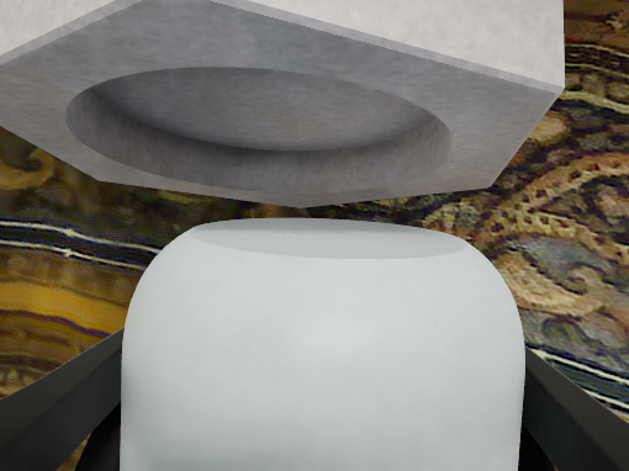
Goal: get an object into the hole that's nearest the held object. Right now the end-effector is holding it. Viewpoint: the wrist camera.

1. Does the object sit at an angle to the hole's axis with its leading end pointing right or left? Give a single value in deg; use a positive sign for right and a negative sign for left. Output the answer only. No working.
-1
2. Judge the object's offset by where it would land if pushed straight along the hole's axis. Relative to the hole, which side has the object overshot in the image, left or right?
Right
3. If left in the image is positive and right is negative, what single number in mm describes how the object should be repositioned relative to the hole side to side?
+11.8 mm
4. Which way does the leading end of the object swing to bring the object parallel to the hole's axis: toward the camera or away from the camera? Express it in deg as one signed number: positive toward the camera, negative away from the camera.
-17
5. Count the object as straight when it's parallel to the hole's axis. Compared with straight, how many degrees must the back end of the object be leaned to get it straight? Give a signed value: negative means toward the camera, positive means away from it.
-17°
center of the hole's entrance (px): (264, 149)
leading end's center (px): (327, 233)
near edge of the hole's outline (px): (253, 67)
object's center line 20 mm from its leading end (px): (322, 345)
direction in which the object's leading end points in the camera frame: [0.04, -0.99, -0.14]
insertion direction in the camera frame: [0.05, -0.99, 0.16]
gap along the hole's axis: 14.6 mm
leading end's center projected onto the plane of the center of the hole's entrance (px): (331, 152)
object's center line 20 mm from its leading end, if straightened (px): (322, 351)
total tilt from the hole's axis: 17°
